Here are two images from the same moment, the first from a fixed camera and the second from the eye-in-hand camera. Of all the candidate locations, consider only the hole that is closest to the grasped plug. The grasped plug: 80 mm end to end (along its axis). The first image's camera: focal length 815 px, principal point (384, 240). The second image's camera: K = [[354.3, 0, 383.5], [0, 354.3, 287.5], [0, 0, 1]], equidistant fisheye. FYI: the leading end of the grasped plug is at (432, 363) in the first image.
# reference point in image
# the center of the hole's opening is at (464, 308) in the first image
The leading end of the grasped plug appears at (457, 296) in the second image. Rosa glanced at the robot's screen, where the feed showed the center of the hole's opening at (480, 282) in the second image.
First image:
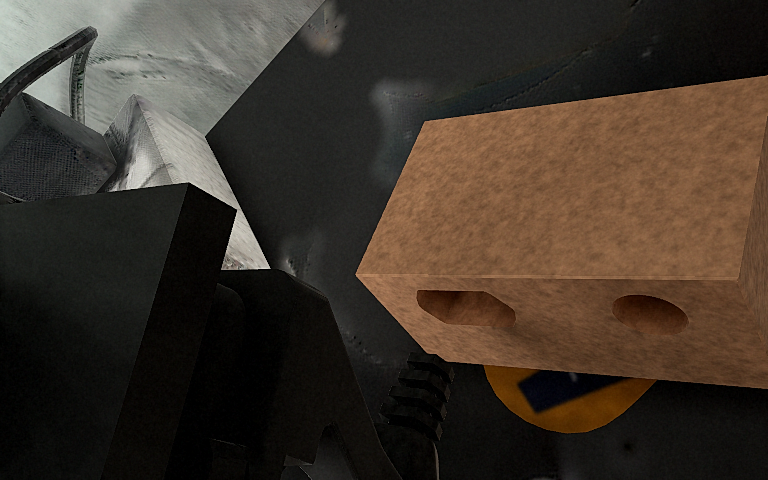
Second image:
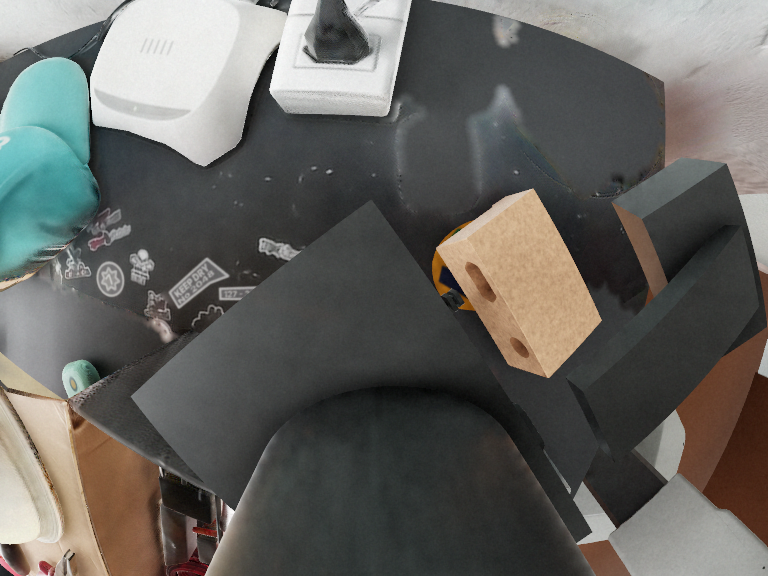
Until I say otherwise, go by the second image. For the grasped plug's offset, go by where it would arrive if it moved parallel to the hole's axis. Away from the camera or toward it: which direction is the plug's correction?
Away from the camera.

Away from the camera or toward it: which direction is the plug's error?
Toward the camera.

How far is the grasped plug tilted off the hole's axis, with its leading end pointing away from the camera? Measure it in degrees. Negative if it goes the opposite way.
0

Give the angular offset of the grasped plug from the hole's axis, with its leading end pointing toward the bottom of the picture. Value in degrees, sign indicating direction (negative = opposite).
-1

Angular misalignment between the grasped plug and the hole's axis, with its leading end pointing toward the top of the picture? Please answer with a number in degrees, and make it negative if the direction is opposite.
1

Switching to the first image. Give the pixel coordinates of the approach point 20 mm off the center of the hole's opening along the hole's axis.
(437, 384)

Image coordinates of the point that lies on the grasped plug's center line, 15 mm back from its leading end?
(410, 423)

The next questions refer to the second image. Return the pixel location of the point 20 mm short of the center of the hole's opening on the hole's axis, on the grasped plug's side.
(452, 305)

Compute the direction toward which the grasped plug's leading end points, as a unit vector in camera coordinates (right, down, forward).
[0.79, -0.58, 0.20]

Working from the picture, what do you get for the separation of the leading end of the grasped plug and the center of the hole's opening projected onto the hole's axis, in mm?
15.8 mm

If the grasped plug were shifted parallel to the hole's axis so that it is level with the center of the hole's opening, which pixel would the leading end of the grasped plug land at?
(479, 278)

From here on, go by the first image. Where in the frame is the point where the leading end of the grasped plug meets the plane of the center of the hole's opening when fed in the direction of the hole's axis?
(454, 305)

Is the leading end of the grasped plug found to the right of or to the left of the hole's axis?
left

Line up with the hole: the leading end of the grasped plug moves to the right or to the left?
right
